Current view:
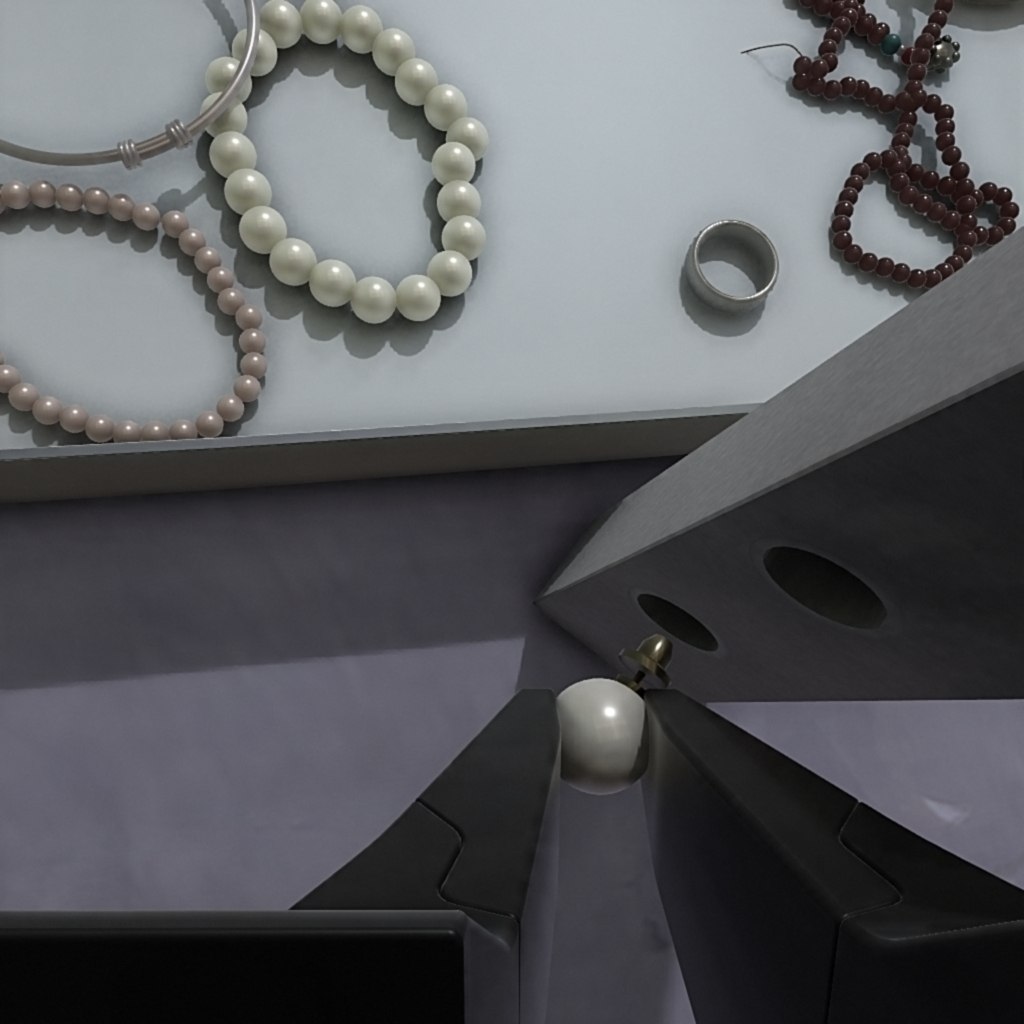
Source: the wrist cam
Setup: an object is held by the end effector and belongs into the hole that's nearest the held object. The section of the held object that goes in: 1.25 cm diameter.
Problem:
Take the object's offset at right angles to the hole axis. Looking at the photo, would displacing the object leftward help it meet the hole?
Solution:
No

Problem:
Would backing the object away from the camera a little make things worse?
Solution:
Yes
